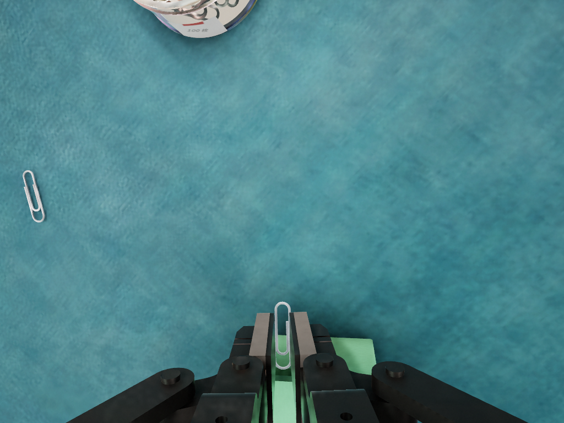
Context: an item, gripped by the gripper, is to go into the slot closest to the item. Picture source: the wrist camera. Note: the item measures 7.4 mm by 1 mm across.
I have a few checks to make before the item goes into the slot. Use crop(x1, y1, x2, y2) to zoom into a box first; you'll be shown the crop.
crop(220, 300, 330, 410)
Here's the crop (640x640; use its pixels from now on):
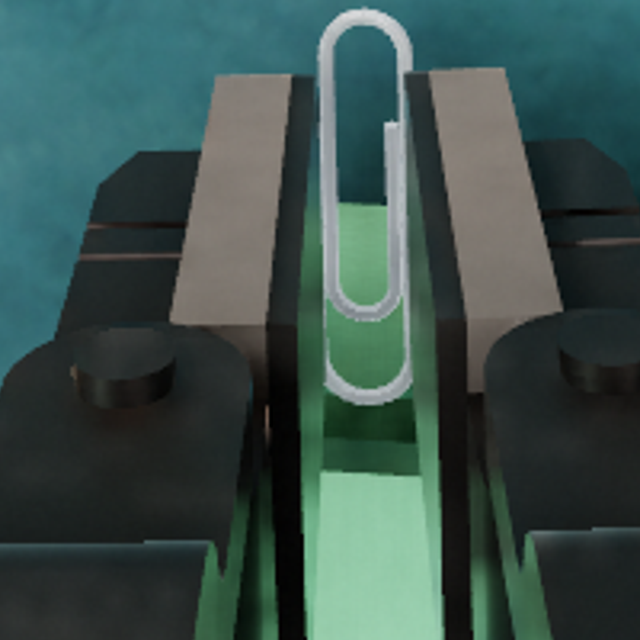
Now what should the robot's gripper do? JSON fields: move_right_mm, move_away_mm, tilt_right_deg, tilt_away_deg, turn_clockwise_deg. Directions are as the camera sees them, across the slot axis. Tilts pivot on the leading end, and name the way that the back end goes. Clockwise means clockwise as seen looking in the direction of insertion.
{"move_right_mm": 0.2, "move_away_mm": -0.2, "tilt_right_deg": 0, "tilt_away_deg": 1, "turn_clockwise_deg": 2}
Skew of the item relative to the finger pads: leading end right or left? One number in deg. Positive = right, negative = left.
0
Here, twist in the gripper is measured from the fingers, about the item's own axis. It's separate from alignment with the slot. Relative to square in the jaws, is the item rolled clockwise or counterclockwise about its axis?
Clockwise
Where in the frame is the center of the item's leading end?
(367, 404)
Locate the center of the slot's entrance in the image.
(370, 417)
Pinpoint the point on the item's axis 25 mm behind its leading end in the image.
(358, 51)
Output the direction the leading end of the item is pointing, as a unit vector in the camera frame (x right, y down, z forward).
[0.03, 0.99, 0.11]
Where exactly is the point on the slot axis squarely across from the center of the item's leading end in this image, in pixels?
(370, 405)
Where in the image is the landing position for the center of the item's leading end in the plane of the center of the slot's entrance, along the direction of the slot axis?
(367, 416)
